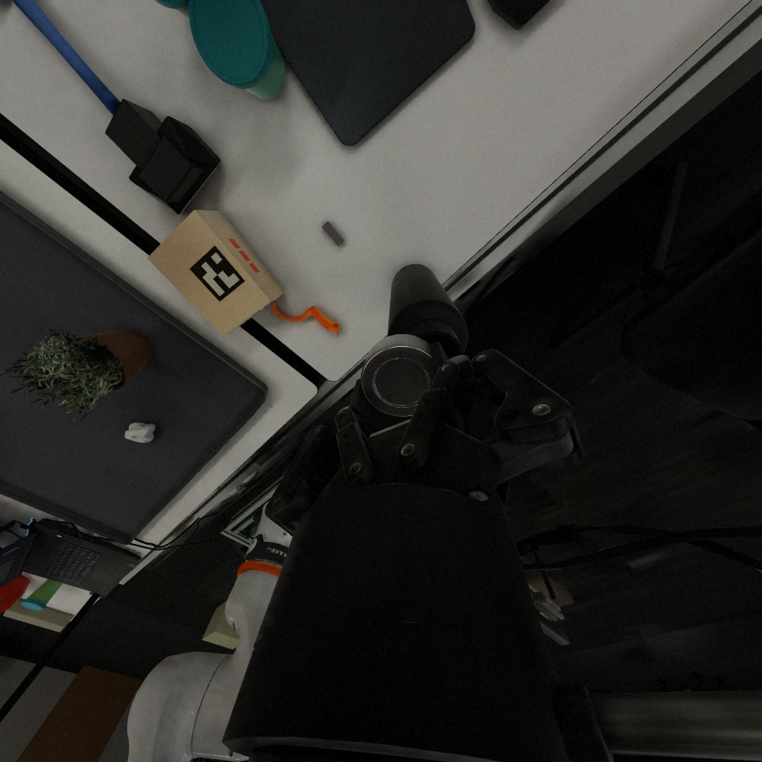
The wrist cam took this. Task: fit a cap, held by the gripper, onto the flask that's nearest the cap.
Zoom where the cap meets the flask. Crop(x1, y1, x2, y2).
crop(320, 270, 520, 470)
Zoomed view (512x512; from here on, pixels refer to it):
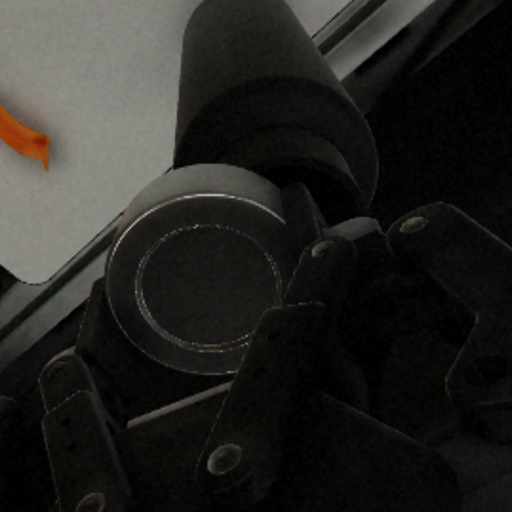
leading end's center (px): x=210, y=255
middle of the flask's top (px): x=287, y=231
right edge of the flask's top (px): x=370, y=219
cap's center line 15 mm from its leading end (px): x=208, y=279
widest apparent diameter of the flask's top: 164 px
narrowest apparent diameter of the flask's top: 142 px
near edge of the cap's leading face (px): x=194, y=163
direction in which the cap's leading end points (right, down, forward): [0.10, -0.48, 0.87]
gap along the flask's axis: 11.1 mm
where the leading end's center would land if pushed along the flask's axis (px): x=210, y=237
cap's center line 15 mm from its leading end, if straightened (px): x=211, y=281
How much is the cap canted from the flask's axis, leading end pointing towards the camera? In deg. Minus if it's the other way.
-2
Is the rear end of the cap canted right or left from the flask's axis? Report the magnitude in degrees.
3° left
